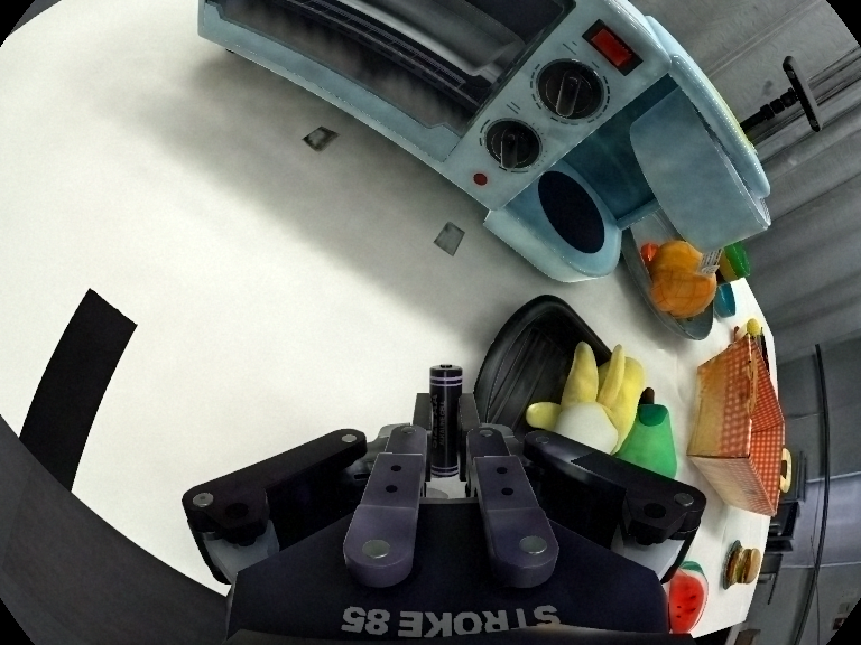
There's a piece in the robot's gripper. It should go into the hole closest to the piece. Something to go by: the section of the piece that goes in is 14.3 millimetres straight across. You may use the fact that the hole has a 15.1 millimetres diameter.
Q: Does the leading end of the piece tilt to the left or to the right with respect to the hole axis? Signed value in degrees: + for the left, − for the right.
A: -11

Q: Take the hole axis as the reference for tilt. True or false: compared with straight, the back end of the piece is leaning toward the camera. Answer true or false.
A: true

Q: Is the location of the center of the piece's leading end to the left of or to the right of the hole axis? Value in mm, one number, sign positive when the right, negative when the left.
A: 3

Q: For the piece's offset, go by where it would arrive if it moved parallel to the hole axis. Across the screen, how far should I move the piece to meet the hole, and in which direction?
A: 3 mm to the left

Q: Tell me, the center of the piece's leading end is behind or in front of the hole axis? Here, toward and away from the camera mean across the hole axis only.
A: behind

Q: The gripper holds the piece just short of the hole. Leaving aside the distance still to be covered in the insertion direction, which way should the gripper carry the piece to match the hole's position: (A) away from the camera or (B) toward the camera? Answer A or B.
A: B
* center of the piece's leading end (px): [444, 471]
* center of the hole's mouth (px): [432, 493]
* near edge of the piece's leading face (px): [443, 478]
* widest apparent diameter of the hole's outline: 34 px
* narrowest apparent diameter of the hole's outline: 11 px
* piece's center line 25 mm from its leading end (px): [445, 420]
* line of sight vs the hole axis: 70°
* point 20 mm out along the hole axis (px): [441, 452]
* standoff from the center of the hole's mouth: 10 mm
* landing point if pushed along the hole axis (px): [439, 491]
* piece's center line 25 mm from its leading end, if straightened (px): [456, 420]
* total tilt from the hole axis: 15°
